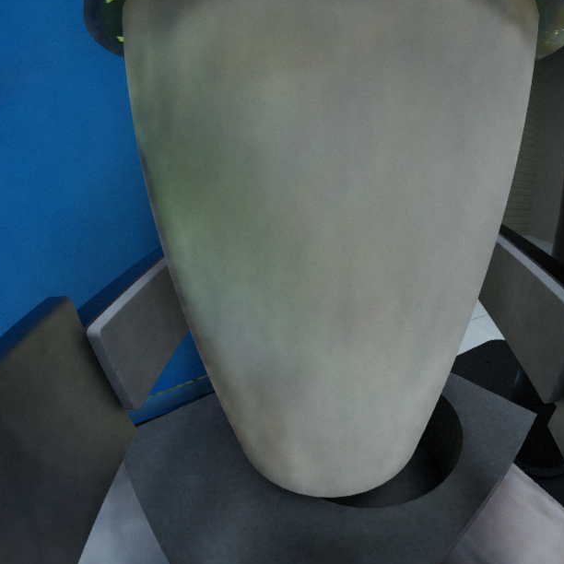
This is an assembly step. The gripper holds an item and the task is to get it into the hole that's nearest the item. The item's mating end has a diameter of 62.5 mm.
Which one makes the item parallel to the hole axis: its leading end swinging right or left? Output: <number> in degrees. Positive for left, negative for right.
0
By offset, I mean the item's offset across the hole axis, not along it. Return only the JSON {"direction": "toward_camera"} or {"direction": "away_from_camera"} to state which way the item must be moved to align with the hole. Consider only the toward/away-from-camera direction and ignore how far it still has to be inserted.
{"direction": "away_from_camera"}
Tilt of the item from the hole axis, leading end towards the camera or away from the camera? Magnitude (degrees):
away, 1 degree
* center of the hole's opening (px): [366, 423]
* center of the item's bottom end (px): [329, 425]
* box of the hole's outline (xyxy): [268, 366, 462, 508]
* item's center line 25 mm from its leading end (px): [328, 360]
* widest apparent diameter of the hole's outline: 194 px
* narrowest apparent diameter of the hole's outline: 141 px
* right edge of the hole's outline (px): [460, 422]
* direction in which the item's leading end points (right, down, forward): [-0.01, 0.89, 0.46]
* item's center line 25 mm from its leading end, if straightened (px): [328, 359]
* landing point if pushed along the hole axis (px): [329, 431]
